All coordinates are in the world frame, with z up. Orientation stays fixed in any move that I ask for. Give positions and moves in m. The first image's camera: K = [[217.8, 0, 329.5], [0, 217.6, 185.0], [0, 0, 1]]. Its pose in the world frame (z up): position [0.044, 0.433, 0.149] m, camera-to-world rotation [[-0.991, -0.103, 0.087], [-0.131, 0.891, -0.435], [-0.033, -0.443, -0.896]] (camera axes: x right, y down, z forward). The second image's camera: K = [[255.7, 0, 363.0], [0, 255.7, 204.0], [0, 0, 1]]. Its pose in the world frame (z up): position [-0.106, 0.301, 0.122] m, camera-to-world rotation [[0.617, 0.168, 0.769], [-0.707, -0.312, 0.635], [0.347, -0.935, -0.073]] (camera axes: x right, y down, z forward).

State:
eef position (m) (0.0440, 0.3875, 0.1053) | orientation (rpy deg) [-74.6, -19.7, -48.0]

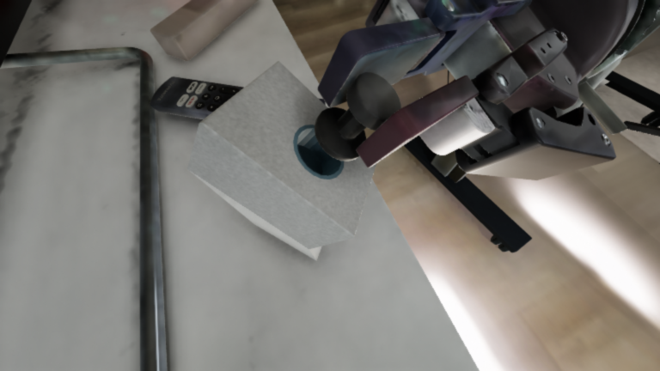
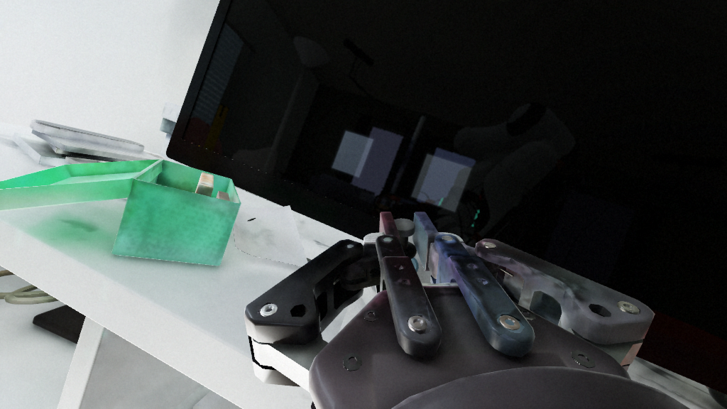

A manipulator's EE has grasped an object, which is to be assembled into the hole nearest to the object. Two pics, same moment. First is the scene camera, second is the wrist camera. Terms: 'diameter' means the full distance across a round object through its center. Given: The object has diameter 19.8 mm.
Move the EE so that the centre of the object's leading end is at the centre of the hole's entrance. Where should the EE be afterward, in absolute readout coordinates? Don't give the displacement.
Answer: (0.0512, 0.3879, 0.0956)
